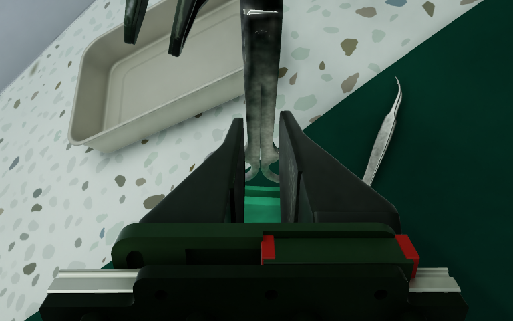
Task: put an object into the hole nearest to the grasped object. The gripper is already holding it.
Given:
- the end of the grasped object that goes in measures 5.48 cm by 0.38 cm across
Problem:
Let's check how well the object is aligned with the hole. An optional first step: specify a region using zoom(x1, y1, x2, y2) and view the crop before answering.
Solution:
zoom(130, 0, 430, 300)
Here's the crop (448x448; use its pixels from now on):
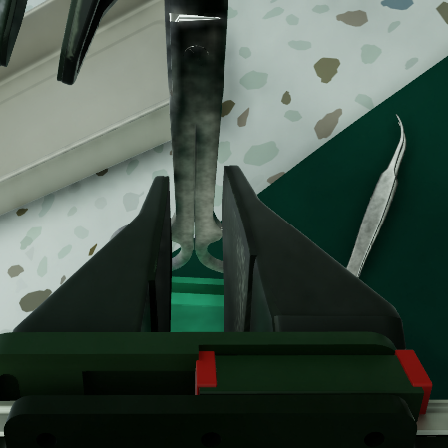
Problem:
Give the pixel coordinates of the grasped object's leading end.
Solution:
(193,271)
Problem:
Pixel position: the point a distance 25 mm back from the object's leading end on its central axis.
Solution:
(194,230)
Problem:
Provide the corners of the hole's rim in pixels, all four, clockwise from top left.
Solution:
(119,280), (277,288), (279,298), (118,290)
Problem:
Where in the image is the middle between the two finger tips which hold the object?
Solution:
(195,205)
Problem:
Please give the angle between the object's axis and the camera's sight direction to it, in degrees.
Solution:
30
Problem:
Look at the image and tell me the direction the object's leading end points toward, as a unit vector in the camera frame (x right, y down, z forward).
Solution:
[0.01, 0.55, 0.84]
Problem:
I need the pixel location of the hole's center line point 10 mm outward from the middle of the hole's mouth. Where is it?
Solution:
(201,270)
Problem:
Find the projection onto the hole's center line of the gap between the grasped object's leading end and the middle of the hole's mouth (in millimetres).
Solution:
7
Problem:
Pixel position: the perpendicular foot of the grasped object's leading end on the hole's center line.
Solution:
(200,275)
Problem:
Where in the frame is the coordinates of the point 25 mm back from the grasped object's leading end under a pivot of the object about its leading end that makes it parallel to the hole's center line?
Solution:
(198,218)
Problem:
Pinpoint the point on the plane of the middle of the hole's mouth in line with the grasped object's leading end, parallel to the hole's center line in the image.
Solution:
(192,285)
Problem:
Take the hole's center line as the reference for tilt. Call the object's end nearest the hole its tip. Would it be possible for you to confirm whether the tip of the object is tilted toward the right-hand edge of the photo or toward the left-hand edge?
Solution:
It is tilted toward the right-hand edge.
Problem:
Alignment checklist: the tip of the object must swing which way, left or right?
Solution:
left
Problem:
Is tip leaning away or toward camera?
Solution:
away
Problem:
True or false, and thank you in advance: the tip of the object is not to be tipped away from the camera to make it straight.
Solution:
True
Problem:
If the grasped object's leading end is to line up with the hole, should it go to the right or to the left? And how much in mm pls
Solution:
2 mm right
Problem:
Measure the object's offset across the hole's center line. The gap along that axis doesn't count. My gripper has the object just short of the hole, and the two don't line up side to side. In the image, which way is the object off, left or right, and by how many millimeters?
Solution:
Left, 2 mm
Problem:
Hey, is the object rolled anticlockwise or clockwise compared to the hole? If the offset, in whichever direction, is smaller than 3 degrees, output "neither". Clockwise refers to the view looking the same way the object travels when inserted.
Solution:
neither
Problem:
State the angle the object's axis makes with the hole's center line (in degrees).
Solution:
11
